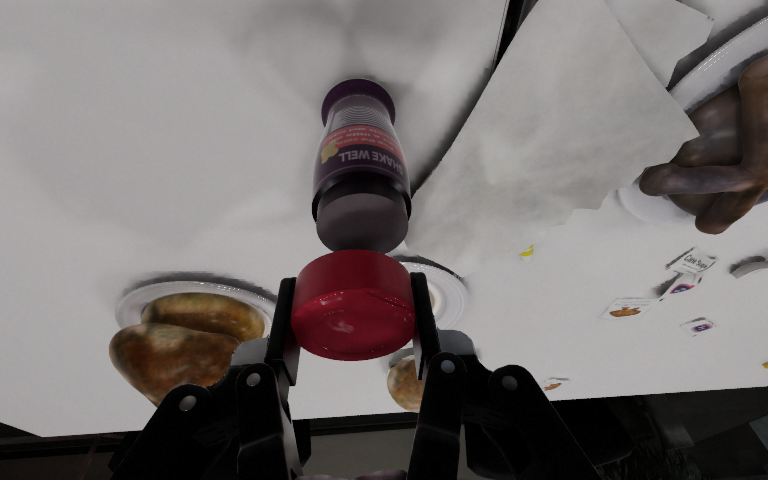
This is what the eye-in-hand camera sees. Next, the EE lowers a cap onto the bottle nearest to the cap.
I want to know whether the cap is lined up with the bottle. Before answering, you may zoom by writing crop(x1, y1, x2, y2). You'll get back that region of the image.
crop(250, 120, 520, 390)
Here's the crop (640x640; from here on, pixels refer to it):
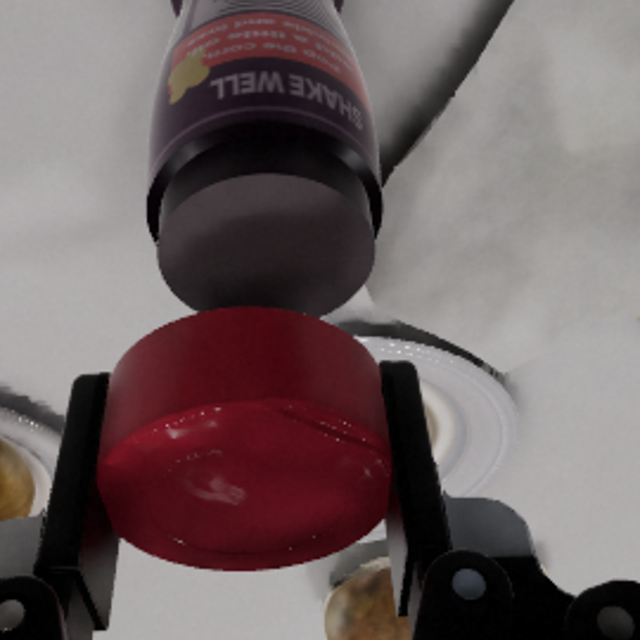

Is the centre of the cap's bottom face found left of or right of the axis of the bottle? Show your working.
Leading end at [247, 401], bottle at [267, 258]
Gap along the axis ≈ 26.0 mm
Pushed straight on, it lands at [246, 294]
Its miss has a component of 21.6 px left
Scale that way ≈ 5.08 px/mm
Offset = 21.6 / 5.08 = 4.3 mm
Answer: left

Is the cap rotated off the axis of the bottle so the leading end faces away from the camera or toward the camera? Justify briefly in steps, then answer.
If it were straight, the cap would be seen about 55° from end-on
It's seen about 52° from end-on
Its tail end leans 55 - 52 = 3° toward the camera, so its leading end points away from the camera
Answer: away

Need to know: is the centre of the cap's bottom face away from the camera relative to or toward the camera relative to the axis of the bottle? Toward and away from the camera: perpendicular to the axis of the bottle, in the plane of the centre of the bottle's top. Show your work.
Leading end at [247, 401], bottle at [267, 258]
Gap along the axis ≈ 26.0 mm
Pushed straight on, it lands at [246, 294]
Its miss has a component of 35.7 px away from the camera
Scale that way ≈ 3.48 px/mm
Offset = 35.7 / 3.48 = 10.3 mm
Answer: away
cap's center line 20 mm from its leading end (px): [248, 499]
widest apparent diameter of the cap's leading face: 277 px
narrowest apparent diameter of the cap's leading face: 173 px
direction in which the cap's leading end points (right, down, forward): [-0.07, -0.69, 0.72]
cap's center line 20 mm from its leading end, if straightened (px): [249, 502]
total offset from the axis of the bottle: 11.1 mm
